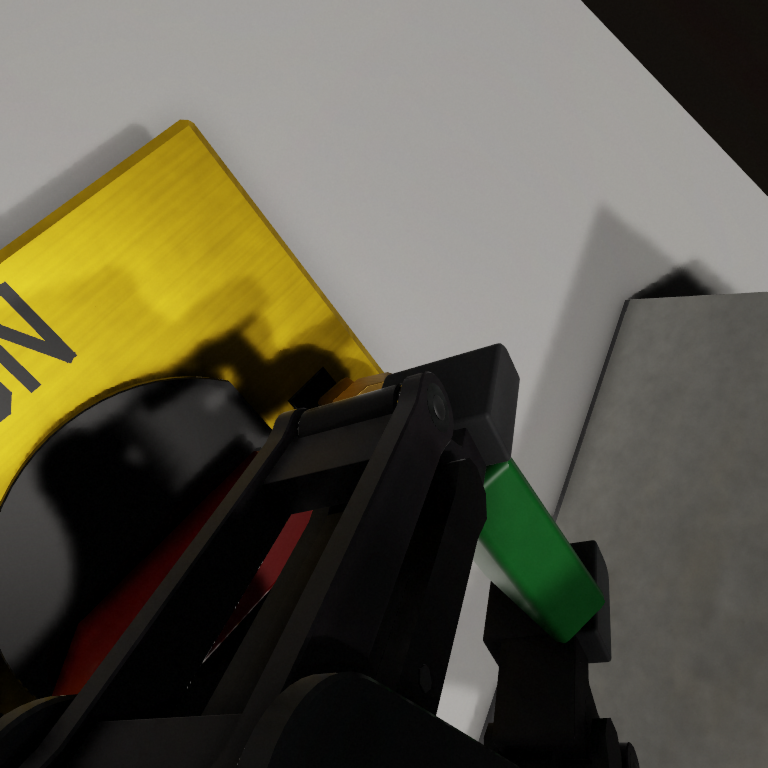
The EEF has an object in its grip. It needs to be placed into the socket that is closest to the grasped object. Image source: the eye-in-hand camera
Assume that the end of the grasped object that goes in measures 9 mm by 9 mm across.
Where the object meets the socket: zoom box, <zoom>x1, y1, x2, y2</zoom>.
<zoom>260, 310, 390, 440</zoom>
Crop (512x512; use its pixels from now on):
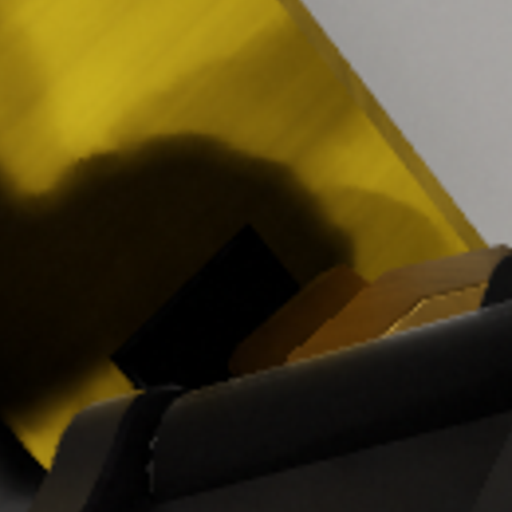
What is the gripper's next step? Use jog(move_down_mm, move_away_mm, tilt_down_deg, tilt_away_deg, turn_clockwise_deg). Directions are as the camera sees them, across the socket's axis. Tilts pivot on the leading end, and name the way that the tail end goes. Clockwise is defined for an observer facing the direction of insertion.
jog(1.2, -2.3, -13, 2, 1)
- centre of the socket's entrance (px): (239, 361)
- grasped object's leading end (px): (309, 353)
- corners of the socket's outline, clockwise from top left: (121, 358), (247, 235), (351, 365), (231, 487)
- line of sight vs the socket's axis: 25 degrees
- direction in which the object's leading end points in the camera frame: [-0.42, -0.27, 0.87]
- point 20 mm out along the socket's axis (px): (398, 392)
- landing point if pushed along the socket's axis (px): (277, 347)
